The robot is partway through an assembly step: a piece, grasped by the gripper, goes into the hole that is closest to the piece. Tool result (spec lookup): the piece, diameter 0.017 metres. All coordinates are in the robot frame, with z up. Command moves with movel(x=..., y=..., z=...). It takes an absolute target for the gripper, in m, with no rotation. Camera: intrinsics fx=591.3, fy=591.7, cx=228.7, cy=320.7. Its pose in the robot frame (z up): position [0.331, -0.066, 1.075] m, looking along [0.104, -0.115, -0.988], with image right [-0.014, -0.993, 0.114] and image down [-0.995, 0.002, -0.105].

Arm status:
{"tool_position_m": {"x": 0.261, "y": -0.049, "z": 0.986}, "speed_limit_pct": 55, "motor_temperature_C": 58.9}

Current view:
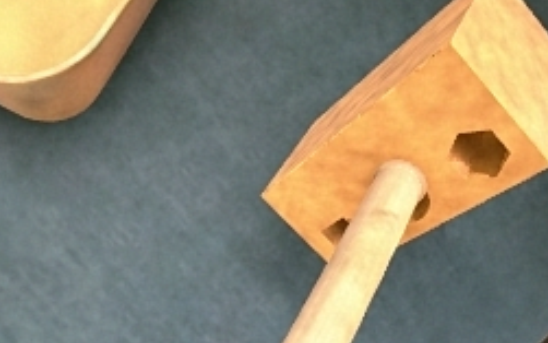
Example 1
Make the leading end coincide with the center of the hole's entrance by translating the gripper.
movel(x=0.258, y=-0.052, z=0.980)
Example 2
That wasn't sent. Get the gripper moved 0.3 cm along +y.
movel(x=0.261, y=-0.046, z=0.986)
